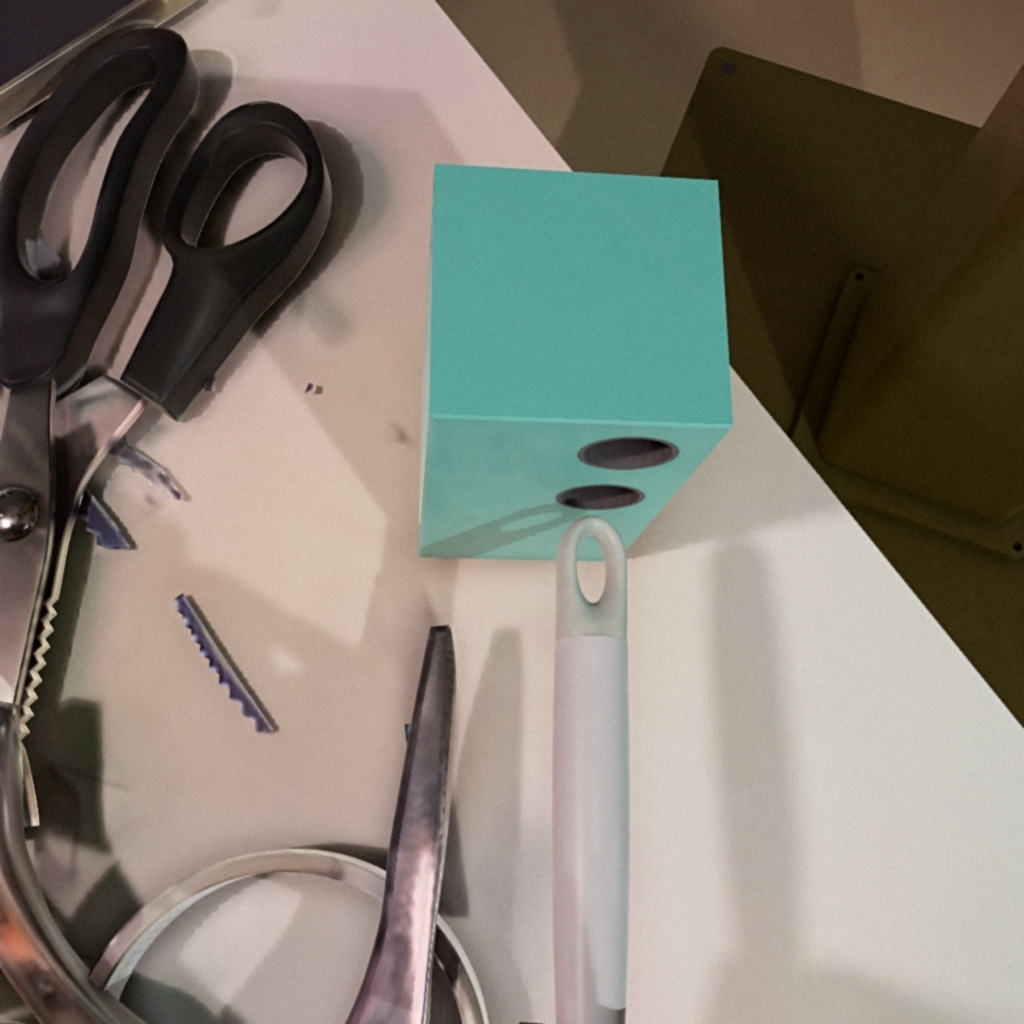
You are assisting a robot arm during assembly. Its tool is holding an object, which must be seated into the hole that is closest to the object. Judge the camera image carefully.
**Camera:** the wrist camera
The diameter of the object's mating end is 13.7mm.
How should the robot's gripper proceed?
Swing the object's rear end 4° away from the viewer, pivoting on its leading end. Move the object 1.8 mm to the right. Then slide it straight in.

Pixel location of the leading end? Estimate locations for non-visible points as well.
x=591, y=517

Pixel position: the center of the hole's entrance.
x=600, y=497

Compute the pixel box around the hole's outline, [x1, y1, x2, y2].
[560, 485, 640, 508]

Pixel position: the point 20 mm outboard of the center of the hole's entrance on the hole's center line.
x=602, y=599

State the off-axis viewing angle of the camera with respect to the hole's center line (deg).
73

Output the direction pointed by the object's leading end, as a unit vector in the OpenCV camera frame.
[0.02, -0.94, 0.33]

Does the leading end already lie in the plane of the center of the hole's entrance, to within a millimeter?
no

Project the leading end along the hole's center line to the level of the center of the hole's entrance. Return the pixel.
x=590, y=498

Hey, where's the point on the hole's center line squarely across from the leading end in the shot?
x=600, y=516
